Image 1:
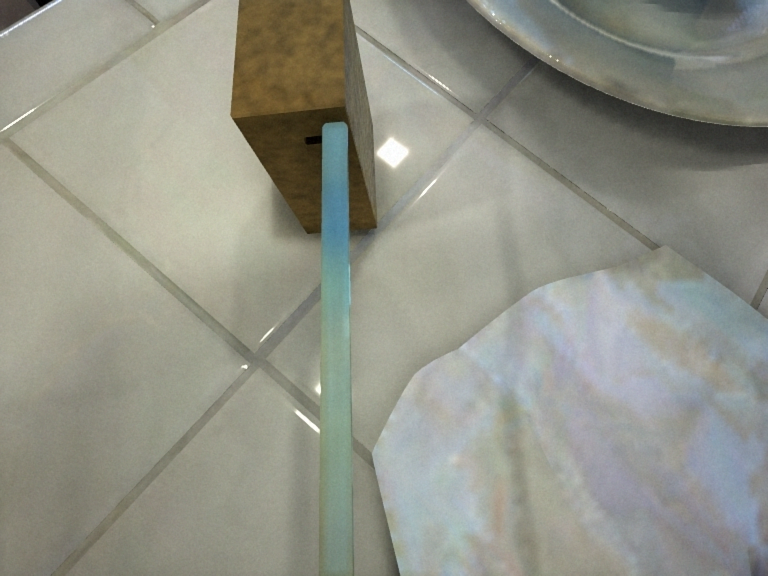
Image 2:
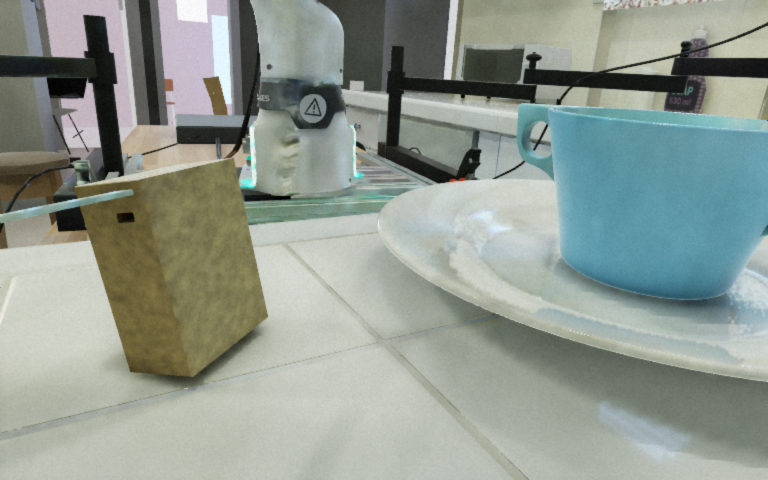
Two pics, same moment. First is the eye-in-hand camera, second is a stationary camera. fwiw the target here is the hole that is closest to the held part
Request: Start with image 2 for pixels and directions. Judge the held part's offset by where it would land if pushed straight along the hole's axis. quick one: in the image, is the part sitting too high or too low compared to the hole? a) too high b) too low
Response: a
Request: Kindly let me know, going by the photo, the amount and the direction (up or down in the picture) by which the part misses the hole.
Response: Up, 5.7 mm
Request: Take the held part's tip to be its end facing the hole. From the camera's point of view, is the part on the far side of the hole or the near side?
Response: The near side
